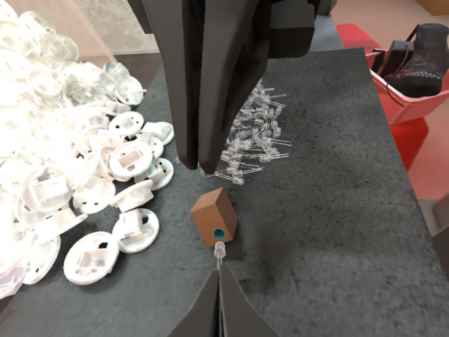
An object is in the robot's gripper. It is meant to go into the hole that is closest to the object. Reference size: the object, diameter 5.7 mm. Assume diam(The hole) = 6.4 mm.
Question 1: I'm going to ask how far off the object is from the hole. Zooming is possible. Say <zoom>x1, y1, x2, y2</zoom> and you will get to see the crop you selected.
<zoom>180, 210, 280, 310</zoom>
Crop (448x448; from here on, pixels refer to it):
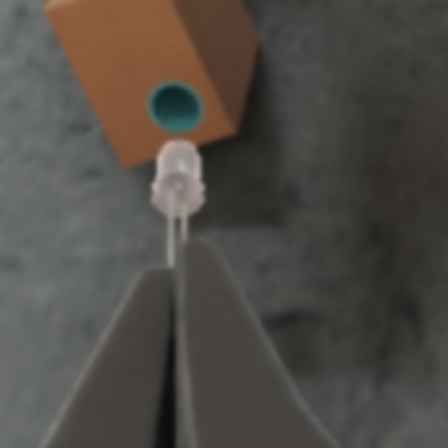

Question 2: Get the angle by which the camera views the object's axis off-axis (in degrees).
34 deg

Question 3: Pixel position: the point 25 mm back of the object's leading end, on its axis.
x=173, y=303

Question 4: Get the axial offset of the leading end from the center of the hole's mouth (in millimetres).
14 mm

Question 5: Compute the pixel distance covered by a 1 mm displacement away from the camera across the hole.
6.7

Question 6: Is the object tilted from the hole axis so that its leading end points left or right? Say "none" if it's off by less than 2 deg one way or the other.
Left

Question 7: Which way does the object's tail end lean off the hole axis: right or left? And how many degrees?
Right, 9 deg

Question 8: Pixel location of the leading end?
x=179, y=150

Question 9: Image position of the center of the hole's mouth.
x=175, y=107

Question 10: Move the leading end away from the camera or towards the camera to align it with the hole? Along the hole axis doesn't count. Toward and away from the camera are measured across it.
Away

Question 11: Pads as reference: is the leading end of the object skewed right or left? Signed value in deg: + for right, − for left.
+1

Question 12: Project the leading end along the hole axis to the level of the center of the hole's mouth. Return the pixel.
x=200, y=87
